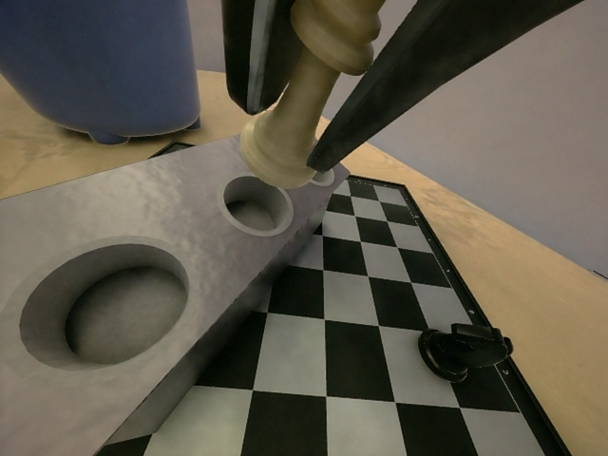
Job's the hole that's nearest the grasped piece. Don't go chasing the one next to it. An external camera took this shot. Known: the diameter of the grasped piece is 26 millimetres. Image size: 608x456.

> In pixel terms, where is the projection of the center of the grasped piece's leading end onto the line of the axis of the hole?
(282, 157)
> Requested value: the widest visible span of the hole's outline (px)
69
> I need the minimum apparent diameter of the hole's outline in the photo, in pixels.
50
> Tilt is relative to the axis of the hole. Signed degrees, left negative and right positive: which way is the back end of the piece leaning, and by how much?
-2°
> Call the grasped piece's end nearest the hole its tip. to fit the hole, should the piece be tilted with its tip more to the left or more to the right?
left
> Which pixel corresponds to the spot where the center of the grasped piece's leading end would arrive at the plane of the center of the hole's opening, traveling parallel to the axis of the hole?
(256, 200)
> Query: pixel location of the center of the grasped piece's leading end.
(279, 155)
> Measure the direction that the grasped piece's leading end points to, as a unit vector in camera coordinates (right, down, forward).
[-0.42, 0.35, 0.84]
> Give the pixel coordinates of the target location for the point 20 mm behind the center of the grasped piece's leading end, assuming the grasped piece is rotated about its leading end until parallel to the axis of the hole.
(310, 96)
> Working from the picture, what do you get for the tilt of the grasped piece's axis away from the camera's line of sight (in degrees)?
46
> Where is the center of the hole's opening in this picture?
(258, 201)
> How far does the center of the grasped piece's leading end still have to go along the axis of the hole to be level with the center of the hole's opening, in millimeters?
26 mm
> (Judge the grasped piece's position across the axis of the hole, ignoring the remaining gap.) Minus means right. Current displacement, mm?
1 mm
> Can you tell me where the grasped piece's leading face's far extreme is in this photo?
(291, 133)
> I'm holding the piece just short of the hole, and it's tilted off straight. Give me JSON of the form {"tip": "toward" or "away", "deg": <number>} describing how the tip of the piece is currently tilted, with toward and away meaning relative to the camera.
{"tip": "away", "deg": 10}
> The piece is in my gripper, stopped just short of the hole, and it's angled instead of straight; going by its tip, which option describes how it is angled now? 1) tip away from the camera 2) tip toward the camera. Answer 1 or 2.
1
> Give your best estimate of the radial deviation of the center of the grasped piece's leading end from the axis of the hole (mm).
1
